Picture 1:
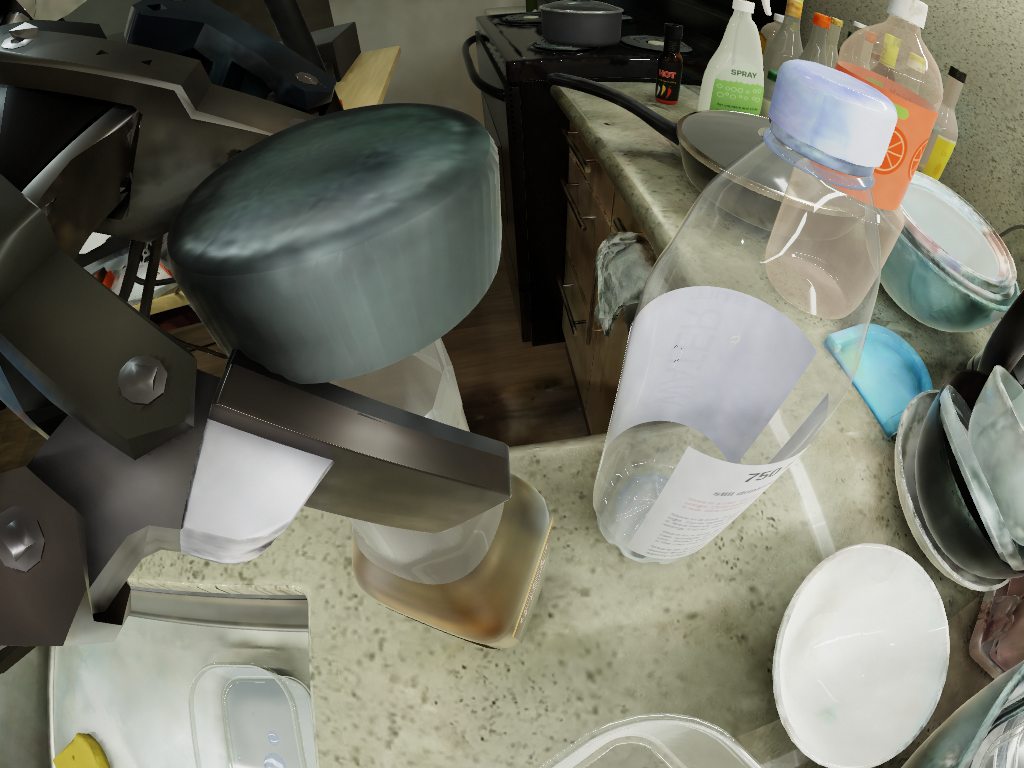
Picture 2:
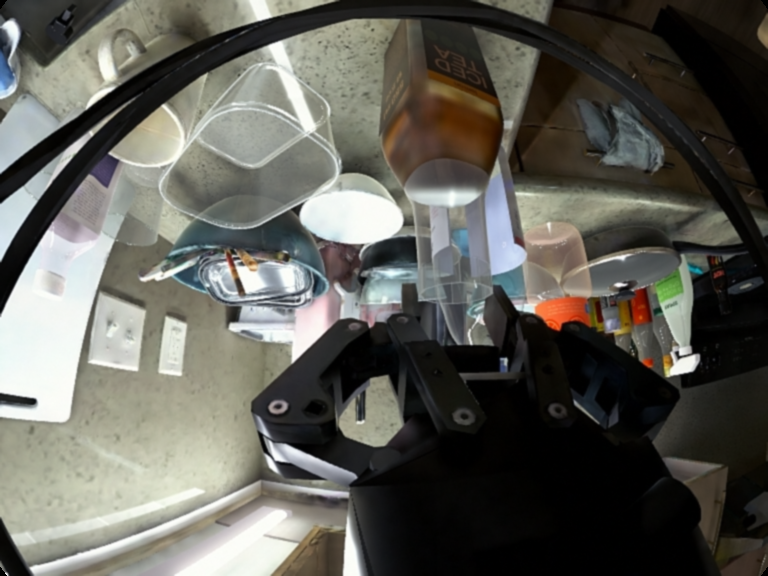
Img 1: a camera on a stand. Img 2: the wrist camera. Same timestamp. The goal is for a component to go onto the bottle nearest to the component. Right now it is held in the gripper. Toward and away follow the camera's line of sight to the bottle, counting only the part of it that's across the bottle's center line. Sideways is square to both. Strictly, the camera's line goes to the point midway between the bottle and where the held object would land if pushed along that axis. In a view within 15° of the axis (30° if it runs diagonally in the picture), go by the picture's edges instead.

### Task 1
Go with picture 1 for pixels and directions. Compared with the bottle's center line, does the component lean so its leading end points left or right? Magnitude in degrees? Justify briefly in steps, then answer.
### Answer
Leading end at (348, 262)
10 mm back along its center line: (328, 200)
If it were straight, that would be at (326, 200)
The difference has a component of 1.7 px right
At about 8.2 px/mm, that's 1.7 / 8.2 = 0.2 mm
Its back end leans asin(0.2 / 10) = 1° that way, so its leading end points left
Final answer: Left, 1 deg
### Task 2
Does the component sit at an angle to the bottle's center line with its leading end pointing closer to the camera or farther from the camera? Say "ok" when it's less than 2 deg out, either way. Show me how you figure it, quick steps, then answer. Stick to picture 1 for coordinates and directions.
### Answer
If it were straight, the component would be seen about 56° from end-on
It's seen about 55° from end-on
Its back end leans 56 - 55 = 1° closer to the camera, so its leading end points farther from the camera
Final answer: ok
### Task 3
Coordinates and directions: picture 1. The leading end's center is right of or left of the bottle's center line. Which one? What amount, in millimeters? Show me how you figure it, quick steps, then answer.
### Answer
Leading end at (348, 262), bottle at (353, 380)
Gap along the axis ≈ 24.8 mm
Pushed straight on, it lands at (393, 373)
Its miss has a component of 38.7 px right
Scale that way ≈ 5.66 px/mm
Offset = 38.7 / 5.66 = 6.8 mm
Final answer: Right, 6.8 mm
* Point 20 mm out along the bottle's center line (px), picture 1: (311, 298)
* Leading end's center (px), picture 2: (456, 349)
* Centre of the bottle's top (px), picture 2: (455, 294)
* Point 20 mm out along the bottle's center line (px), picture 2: (457, 336)
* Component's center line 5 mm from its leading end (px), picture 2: (456, 360)
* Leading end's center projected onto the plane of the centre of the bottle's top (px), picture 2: (454, 298)
